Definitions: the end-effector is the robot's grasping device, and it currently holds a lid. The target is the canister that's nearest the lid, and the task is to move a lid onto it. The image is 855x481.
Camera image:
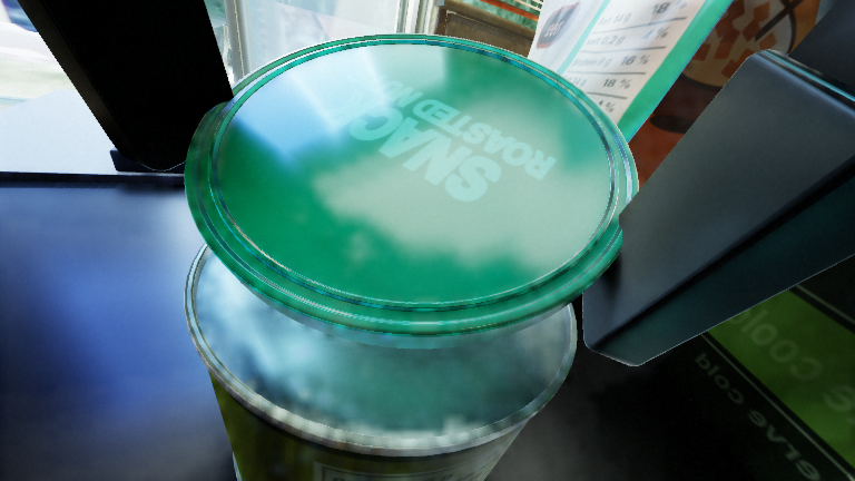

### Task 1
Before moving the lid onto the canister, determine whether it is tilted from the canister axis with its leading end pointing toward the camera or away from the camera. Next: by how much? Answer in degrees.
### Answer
24.5 degrees away
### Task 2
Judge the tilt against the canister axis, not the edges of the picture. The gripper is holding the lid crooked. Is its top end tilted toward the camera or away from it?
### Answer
toward
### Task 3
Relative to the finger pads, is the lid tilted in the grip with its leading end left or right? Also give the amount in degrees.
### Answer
2.7 degrees right
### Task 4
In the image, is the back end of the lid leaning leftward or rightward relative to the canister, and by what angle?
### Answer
Leftward, 6.6°
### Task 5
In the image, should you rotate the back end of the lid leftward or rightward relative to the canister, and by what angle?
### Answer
Rightward, 6.6°
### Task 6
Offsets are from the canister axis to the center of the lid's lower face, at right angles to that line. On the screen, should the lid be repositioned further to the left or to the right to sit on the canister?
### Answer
It should be repositioned further to the right.
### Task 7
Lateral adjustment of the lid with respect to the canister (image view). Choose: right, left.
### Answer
Right
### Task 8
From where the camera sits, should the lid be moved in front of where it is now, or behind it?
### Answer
in front
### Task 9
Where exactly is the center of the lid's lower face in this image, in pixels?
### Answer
[420, 147]
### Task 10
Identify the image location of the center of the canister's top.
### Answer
[402, 254]
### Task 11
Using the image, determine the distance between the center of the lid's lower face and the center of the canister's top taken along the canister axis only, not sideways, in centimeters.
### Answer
2.5
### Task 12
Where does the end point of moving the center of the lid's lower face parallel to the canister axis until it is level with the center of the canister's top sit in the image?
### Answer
[402, 240]
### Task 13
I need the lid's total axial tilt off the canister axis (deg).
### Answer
25.3
